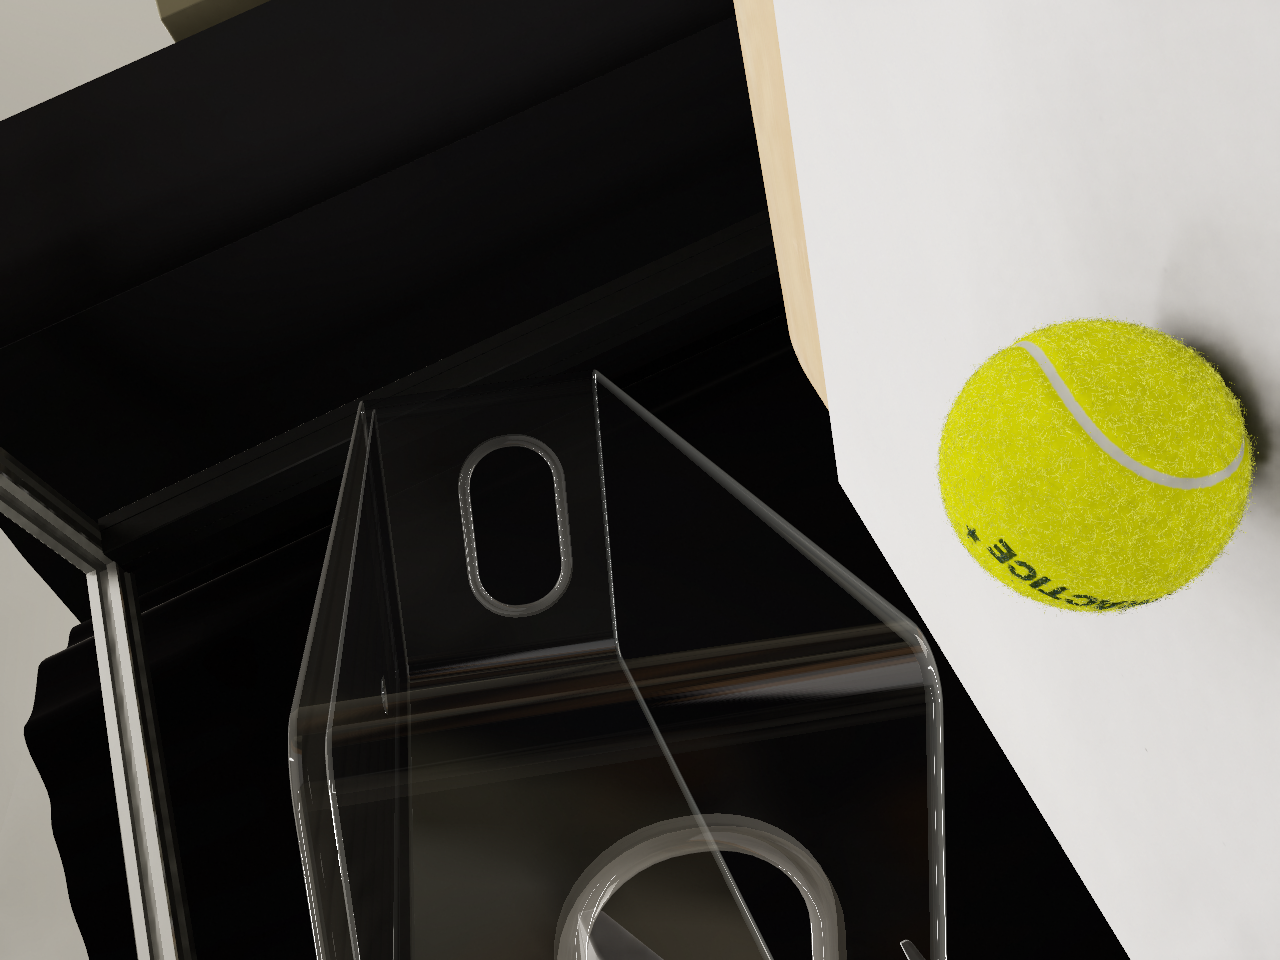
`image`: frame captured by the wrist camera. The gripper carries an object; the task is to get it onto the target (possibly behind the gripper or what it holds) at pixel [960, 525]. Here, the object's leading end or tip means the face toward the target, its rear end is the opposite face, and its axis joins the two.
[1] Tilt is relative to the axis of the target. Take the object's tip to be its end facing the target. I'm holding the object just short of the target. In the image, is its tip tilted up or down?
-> Down

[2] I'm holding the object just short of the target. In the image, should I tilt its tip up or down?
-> Up

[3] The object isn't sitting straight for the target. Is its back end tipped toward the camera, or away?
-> Toward

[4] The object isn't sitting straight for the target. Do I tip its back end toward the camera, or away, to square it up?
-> Away

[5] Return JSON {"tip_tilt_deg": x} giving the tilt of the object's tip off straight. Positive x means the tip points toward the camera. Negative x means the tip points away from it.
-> {"tip_tilt_deg": -11}
